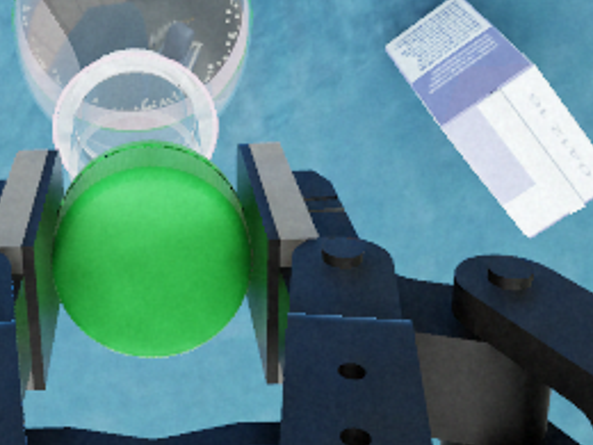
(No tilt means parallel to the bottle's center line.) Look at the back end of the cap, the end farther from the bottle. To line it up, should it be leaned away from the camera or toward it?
Away
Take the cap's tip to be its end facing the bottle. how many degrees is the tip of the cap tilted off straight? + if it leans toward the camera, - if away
-13°
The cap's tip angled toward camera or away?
away
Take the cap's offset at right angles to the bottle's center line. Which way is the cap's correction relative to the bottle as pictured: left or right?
Left
